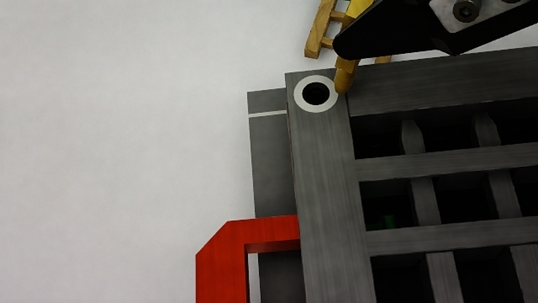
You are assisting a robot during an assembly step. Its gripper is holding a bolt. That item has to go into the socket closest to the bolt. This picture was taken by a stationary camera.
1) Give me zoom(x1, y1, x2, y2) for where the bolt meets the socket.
zoom(270, 30, 390, 150)
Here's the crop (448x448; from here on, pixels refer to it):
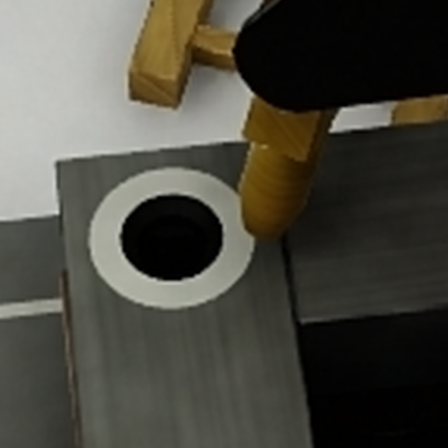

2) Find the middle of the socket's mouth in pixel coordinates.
(171, 237)

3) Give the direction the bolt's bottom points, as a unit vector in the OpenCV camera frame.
[-0.13, 0.63, 0.76]

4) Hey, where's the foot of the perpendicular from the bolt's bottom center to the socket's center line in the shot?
(171, 216)

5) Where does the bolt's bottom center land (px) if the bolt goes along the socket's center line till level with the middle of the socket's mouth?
(261, 248)

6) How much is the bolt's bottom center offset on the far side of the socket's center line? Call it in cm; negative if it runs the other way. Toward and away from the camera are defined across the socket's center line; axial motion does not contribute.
-0.1

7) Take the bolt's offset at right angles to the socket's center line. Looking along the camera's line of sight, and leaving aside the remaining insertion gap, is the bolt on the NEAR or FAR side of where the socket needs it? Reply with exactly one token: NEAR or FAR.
NEAR

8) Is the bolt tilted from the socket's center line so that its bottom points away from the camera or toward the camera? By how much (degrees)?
Toward, 13°

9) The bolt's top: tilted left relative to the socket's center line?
No

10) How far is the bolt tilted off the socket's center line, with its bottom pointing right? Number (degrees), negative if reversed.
-12

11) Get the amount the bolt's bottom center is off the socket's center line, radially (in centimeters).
0.8 cm
